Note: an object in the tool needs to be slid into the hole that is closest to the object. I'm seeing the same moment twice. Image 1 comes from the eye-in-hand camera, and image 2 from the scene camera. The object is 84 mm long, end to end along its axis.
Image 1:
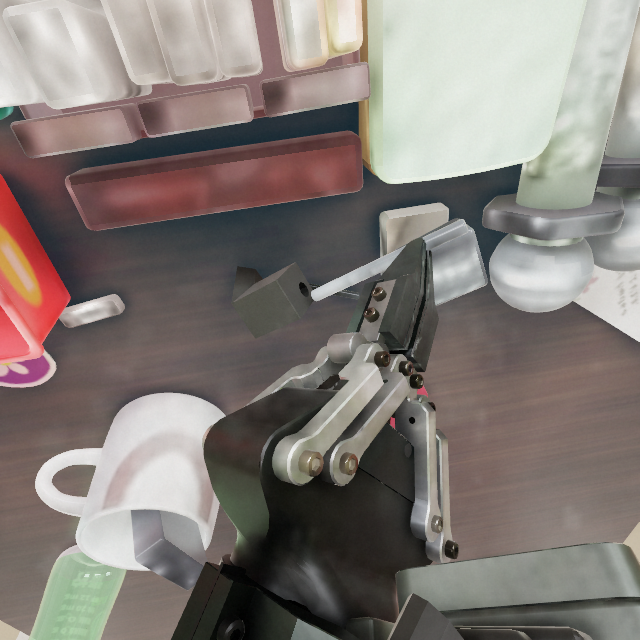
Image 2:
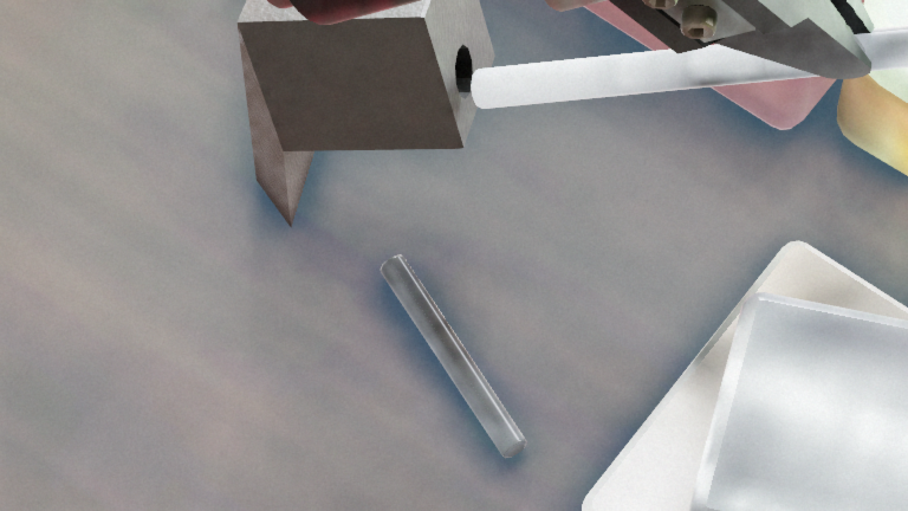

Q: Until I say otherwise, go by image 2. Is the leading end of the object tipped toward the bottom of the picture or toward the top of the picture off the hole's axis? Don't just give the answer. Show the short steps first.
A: Leading end at (476, 89)
50 mm back along its center line: (771, 59)
If it were straight, that would be at (775, 83)
The difference has a component of 23.2 px toward the top of the picture
At about 6.34 px/mm, that's 23.2 / 6.34 = 3.7 mm
Its rear end leans asin(3.7 / 50) = 4° that way, so its leading end points toward the bottom of the picture
Answer: Down
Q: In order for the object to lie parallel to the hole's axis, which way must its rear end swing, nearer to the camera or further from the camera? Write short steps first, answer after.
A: Leading end at (476, 89)
50 mm back along its center line: (771, 59)
If it were straight, that would be at (775, 83)
The difference has a component of 2.6 px nearer to the camera
At about 1.45 px/mm, that's 2.6 / 1.45 = 1.8 mm
Its rear end leans asin(1.8 / 50) = 2° that way, so its leading end points further from the camera
Answer: Further
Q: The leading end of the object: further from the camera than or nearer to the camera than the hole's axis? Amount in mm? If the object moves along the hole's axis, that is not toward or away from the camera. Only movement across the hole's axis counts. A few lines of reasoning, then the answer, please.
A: Image 2: leading end at (476, 89), hole at (464, 71)
Image 1: leading end at (314, 296), hole at (304, 289)
Let g be the gap along the axis, d the offset away from image 2's camera, and s the offset downward in image 2
s ≈ 2.9 mm
In image 2 it looks 2.0 mm out along the axis: 0.95 g + 0.32 d = 2.0
In image 1 it looks 5.7 mm across the axis (down is positive): -0.88 d + 0.48 s = 5.7
Solving: g = 3.8 mm, d = -4.9 mm
Answer: Nearer, 4.9 mm
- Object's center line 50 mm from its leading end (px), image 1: (394, 258)
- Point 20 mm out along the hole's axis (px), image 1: (333, 275)
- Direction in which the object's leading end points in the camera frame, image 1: [-0.78, 0.32, 0.54]
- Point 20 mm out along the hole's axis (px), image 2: (579, 69)
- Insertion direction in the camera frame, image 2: [-0.95, 0.00, 0.33]
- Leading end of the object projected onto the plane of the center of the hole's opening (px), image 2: (454, 89)
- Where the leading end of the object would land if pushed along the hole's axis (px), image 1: (308, 298)
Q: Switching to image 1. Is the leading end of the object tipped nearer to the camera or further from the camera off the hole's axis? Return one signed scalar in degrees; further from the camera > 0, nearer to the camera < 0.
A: +5
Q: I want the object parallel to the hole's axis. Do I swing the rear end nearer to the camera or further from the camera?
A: Further
